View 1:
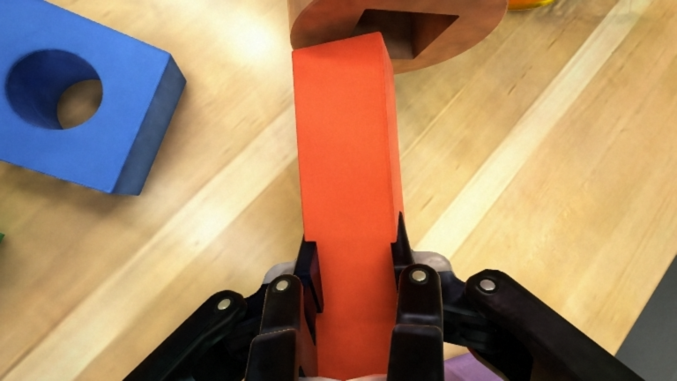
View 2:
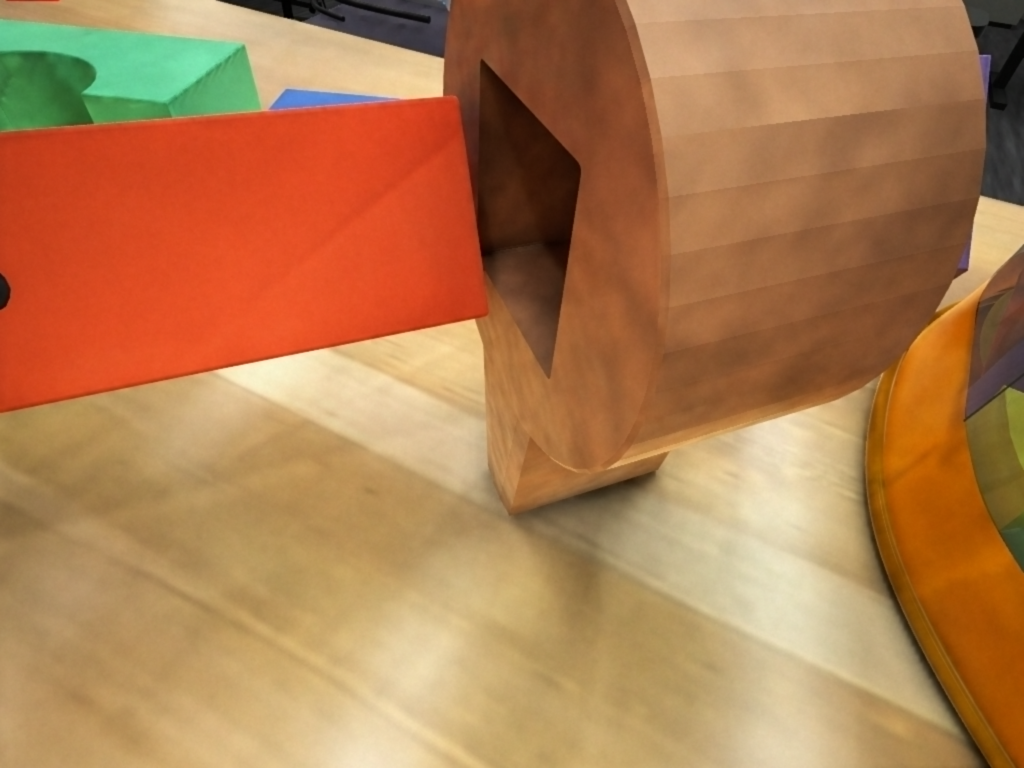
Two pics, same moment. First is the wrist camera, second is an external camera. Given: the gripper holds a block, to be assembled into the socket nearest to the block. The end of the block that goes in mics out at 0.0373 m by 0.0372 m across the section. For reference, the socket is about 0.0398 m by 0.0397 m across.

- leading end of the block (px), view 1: (346, 59)
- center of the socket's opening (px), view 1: (393, 38)
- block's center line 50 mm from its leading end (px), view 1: (355, 171)
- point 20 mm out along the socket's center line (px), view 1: (397, 84)
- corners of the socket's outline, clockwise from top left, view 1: (365, 8), (461, 15), (413, 59), (337, 57)
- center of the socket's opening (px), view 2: (515, 222)
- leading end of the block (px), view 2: (450, 213)
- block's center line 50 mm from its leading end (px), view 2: (177, 251)
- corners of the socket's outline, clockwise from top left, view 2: (480, 56), (583, 165), (549, 382), (476, 256)
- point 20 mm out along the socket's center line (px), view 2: (401, 240)
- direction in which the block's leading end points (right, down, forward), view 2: [0.93, -0.22, 0.28]
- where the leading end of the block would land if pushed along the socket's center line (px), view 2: (478, 209)
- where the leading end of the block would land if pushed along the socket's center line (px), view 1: (345, 46)

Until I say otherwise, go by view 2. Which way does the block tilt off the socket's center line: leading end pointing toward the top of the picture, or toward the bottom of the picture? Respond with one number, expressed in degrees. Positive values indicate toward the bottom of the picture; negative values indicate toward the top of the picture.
0

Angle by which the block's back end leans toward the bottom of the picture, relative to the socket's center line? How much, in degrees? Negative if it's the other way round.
0

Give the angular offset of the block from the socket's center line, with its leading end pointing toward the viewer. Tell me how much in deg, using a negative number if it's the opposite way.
0

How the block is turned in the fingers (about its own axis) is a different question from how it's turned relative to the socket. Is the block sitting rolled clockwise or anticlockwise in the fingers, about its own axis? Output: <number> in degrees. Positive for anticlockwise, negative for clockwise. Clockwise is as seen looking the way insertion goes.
8

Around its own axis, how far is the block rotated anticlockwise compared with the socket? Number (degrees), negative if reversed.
31

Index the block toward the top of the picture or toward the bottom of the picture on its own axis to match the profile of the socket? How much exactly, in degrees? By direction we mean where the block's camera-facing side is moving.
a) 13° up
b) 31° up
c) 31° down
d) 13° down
c

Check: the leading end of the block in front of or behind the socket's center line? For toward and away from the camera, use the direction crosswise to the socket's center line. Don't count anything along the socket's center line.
behind

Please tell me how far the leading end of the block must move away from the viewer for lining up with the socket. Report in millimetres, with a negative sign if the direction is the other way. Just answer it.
-20.9
